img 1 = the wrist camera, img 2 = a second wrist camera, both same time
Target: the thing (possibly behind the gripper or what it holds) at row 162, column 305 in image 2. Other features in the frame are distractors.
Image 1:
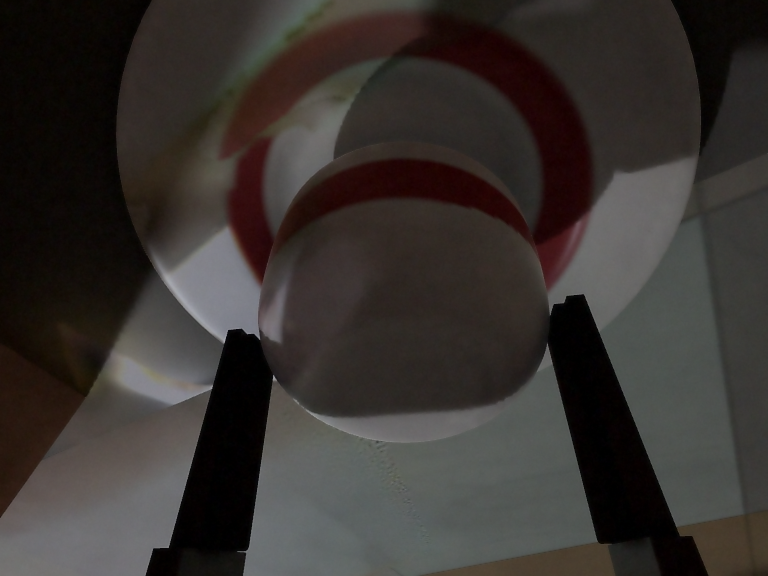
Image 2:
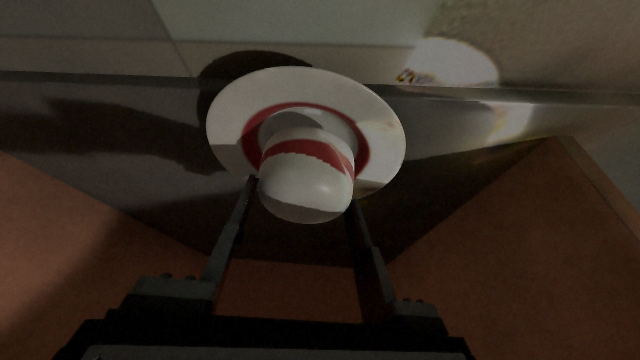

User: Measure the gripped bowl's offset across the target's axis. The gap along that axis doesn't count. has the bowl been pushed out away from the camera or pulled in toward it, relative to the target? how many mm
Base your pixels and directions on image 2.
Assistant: pulled in toward the camera, 7.3 mm

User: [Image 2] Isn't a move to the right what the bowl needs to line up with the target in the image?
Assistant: No

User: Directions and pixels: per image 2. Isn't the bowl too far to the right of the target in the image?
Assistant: Yes
